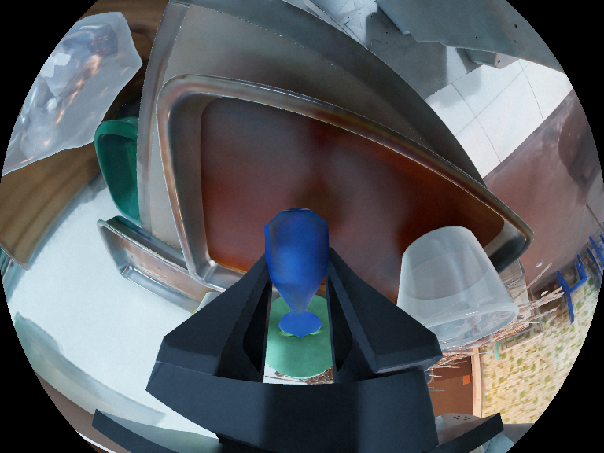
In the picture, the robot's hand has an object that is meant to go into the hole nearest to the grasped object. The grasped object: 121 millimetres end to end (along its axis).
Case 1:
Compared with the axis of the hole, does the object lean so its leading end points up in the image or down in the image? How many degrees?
Down, 9 deg
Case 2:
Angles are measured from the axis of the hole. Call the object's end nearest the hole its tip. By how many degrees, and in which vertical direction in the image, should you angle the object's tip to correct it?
9° up
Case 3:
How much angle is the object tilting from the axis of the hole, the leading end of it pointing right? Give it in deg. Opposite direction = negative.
0
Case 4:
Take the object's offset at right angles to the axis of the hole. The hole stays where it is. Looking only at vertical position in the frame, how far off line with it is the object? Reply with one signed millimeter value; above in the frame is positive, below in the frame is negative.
-3.7 mm
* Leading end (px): [300, 334]
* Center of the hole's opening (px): [300, 332]
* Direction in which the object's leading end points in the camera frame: [0.01, 0.79, 0.62]
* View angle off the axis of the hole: 14 deg
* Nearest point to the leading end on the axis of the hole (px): [300, 330]
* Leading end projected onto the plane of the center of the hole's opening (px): [301, 336]
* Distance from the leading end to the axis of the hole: 3.8 mm
